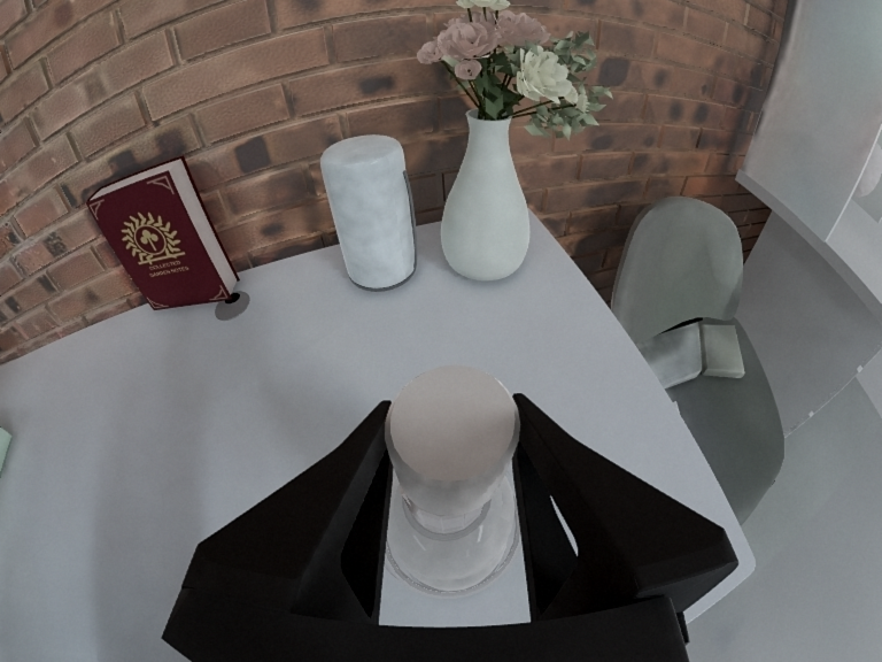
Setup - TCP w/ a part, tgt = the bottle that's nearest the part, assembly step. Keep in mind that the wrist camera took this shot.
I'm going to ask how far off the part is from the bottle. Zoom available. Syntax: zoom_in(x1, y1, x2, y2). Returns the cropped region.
zoom_in(320, 360, 510, 550)
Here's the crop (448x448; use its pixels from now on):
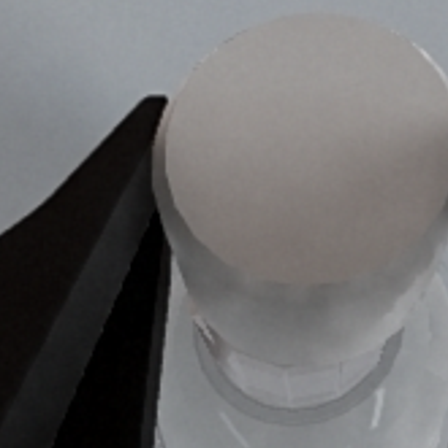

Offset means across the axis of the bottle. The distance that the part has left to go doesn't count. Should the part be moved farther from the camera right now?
No
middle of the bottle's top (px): (292, 272)
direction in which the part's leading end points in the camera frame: [0.02, 0.64, 0.77]
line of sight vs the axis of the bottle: 18 degrees
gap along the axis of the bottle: 12 mm
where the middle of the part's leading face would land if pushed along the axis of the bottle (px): (312, 260)
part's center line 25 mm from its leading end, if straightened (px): (307, 158)
